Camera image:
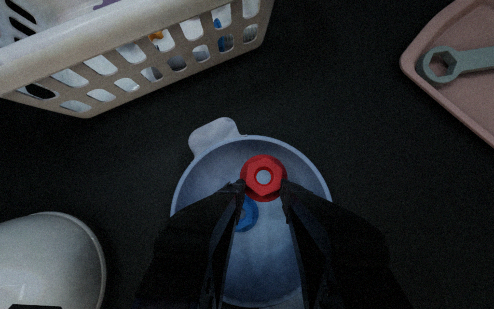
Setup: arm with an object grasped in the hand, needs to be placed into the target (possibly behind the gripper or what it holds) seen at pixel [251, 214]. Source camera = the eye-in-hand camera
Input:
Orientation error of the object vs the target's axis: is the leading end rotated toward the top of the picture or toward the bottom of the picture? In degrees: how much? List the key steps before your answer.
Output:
Leading end at (263, 177)
10 mm back along its center line: (263, 176)
If it were straight, that would be at (263, 176)
The difference has a component of 0.2 px toward the top of the picture
At about 1.44 px/mm, that's 0.2 / 1.44 = 0.1 mm
Its tail end leans asin(0.1 / 10) = 1° that way, so its leading end points toward the bottom of the picture
Final answer: down, 1 degree
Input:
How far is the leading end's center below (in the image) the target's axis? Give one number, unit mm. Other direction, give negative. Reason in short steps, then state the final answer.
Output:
Leading end at (263, 177), target at (251, 214)
Gap along the axis ≈ 0.9 mm
Pushed straight in, it lands at (263, 178)
Its miss has a component of 36.7 px toward the top of the picture
Scale that way ≈ 1.39 px/mm
Offset = 36.7 / 1.39 = 26.4 mm
Final answer: -26.4
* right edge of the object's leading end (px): (287, 177)
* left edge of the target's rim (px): (174, 214)
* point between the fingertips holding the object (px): (262, 183)
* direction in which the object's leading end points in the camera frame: [0.05, 0.21, 0.98]
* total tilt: 1 degree
